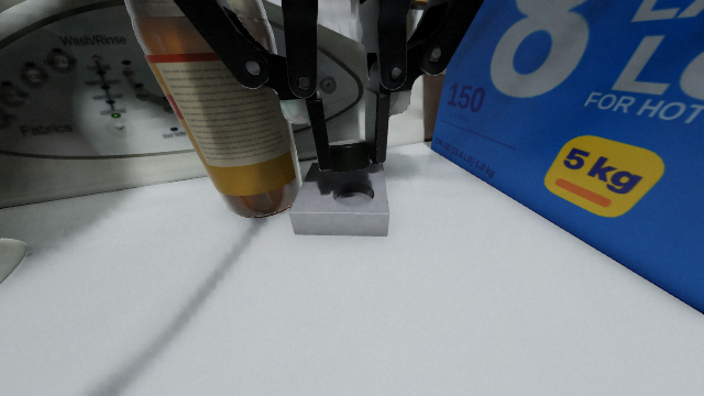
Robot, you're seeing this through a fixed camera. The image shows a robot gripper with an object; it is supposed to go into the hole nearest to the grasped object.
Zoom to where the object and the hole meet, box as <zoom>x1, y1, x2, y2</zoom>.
<zoom>290, 130, 410, 250</zoom>
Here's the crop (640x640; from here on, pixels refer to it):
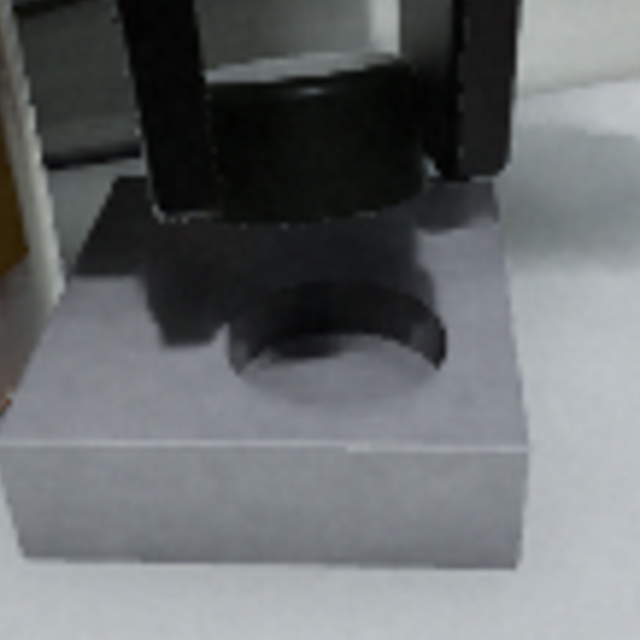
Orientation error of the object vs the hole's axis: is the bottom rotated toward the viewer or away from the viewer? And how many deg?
16° toward
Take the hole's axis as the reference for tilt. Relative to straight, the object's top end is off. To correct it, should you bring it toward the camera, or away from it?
toward
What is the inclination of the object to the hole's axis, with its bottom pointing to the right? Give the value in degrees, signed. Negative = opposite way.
+4
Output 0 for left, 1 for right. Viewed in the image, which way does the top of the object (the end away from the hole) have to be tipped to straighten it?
1
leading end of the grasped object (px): (310, 196)
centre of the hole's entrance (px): (336, 339)
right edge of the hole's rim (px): (447, 334)
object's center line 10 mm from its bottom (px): (301, 113)
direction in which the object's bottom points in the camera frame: [0.10, 0.93, 0.35]
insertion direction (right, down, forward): [0.03, 0.80, 0.59]
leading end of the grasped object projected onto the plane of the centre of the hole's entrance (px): (317, 344)
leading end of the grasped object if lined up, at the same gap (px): (332, 191)
